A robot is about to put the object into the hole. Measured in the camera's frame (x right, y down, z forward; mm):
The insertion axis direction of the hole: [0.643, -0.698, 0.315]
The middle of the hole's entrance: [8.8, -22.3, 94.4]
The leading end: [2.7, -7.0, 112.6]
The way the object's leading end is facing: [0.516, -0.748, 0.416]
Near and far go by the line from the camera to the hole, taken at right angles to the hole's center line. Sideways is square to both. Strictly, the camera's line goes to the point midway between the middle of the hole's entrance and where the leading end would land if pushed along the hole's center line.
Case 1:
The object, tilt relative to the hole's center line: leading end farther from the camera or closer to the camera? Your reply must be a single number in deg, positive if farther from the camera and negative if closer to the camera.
7

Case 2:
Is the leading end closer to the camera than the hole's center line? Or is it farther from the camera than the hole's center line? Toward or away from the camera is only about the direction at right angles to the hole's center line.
Farther

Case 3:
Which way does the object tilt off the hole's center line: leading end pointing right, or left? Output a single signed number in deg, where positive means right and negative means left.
-7
